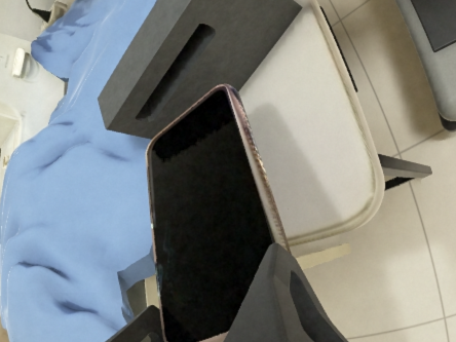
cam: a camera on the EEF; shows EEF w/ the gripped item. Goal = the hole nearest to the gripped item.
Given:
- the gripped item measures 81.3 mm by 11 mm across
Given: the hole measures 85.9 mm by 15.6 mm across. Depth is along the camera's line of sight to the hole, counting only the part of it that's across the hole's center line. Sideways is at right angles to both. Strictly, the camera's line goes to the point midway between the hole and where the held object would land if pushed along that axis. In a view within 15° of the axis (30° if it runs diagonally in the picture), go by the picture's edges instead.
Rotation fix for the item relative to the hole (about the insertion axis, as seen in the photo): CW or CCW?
CCW
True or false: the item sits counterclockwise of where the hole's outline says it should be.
False.
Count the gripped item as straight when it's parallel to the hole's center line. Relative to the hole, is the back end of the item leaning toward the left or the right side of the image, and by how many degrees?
Toward the left side, 12 degrees
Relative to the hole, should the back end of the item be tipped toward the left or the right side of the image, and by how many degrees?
Toward the right side, 12 degrees
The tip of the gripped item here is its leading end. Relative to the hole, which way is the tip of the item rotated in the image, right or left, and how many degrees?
Right, 12 degrees
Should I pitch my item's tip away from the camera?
No.
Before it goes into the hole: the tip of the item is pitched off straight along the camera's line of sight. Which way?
Away from the lens
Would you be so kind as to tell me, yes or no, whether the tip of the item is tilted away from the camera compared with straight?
Yes
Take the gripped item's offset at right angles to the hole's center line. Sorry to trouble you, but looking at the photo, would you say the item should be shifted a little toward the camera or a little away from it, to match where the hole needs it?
toward
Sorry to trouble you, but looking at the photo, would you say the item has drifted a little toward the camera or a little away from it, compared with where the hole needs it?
away
